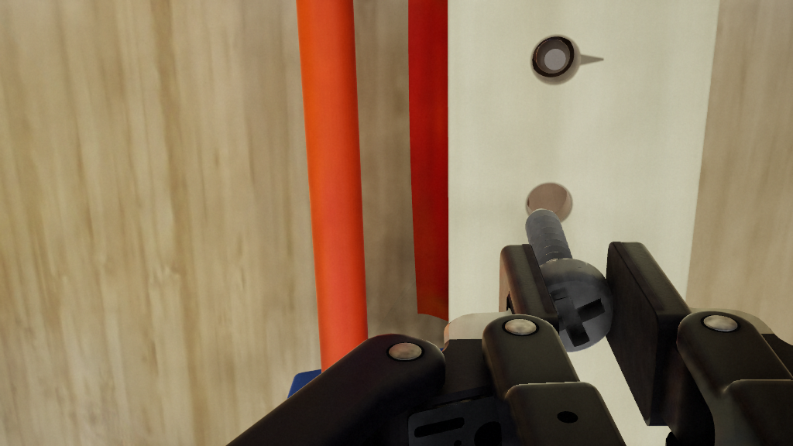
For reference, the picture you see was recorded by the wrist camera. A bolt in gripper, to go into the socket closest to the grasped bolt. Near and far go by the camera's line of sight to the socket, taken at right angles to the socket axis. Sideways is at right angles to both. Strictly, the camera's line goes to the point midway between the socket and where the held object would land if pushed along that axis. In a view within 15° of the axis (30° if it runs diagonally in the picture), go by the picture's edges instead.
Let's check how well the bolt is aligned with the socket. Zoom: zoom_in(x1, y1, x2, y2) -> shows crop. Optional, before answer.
zoom_in(490, 140, 640, 290)
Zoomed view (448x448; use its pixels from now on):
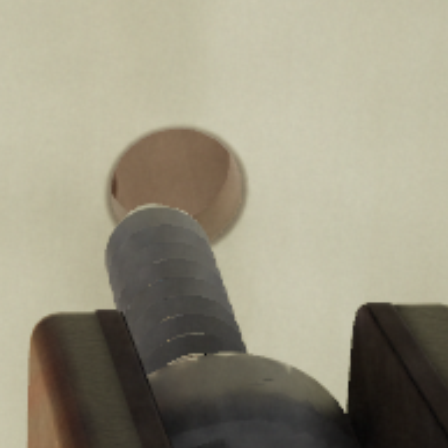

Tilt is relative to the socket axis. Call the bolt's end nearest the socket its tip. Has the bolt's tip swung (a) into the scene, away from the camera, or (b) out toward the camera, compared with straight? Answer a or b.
b

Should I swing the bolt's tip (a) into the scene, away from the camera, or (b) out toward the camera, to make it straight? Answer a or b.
a

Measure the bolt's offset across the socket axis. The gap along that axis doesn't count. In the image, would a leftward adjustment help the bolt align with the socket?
No

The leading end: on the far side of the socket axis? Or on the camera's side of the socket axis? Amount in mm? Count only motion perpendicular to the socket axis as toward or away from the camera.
Camera's side, 2.1 mm

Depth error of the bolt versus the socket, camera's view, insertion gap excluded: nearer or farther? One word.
nearer

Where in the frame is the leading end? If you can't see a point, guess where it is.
[150, 232]

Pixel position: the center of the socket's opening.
[176, 192]

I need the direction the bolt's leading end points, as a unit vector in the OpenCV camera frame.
[0.04, -0.42, 0.91]

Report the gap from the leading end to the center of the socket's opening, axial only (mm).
13.1 mm

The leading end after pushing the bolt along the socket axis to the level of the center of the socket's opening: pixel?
[135, 183]

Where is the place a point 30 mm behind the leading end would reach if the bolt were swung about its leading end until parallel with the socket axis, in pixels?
[193, 369]
